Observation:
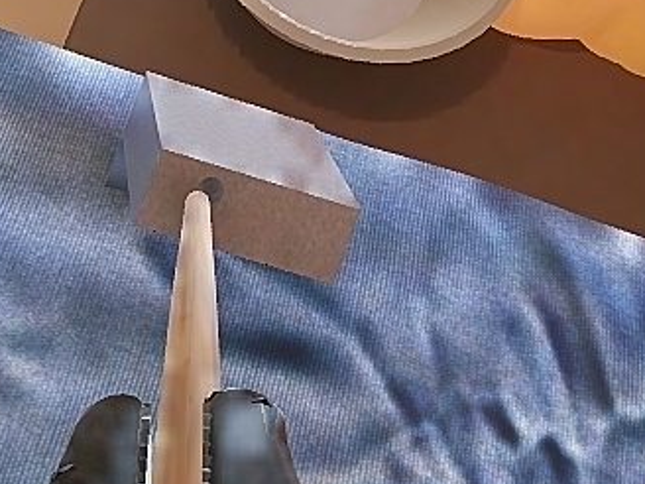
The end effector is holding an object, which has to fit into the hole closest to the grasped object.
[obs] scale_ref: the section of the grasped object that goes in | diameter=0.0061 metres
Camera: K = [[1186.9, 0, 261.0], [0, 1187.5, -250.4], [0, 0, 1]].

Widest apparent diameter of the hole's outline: 28 px
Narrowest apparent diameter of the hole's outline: 26 px

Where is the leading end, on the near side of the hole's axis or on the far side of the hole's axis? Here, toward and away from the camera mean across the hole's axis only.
Near side

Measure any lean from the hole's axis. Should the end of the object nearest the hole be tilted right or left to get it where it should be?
left

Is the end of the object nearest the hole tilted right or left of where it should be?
right
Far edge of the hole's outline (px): [214, 203]
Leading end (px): [197, 202]
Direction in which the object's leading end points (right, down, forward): [-0.05, 0.22, 0.98]
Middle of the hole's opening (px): [210, 190]
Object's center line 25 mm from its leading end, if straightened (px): [209, 249]

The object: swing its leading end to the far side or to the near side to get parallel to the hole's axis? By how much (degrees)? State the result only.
16 degrees to the near side

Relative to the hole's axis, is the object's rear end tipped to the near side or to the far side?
Near side
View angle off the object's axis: 8 degrees

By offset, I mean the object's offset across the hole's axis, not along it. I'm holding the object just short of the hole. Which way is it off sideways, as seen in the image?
Left.
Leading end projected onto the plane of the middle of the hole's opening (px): [194, 190]
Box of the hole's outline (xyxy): [196, 177, 224, 204]
